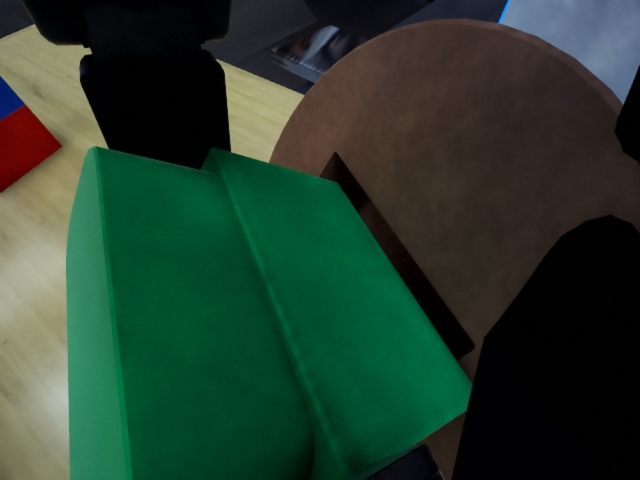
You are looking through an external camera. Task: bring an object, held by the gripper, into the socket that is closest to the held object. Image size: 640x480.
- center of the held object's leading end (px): (354, 304)
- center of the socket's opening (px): (356, 269)
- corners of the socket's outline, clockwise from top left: (335, 150), (477, 347), (380, 408), (288, 226)
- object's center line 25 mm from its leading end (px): (277, 311)
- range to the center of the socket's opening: 9.5 cm
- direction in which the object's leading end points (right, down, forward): [0.72, 0.08, 0.69]
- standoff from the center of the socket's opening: 6 mm
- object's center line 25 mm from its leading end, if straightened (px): (271, 318)
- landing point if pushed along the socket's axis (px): (369, 301)
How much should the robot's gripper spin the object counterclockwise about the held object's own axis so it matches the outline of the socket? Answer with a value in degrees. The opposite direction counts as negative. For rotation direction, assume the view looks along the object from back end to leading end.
0
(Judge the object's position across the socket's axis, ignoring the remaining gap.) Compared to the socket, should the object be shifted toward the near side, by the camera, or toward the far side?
Toward the far side, 4 mm.
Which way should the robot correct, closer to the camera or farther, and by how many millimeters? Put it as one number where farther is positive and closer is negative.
+4 mm
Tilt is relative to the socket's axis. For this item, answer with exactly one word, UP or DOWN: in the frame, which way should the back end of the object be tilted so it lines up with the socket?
DOWN
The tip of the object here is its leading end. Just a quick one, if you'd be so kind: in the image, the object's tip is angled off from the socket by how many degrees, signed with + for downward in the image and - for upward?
+3°
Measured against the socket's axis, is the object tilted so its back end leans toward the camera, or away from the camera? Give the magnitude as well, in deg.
5° toward
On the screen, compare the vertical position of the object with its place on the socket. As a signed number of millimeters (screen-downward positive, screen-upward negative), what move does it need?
-9 mm
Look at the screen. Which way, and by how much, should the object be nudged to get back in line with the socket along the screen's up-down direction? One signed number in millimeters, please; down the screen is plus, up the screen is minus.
-9 mm
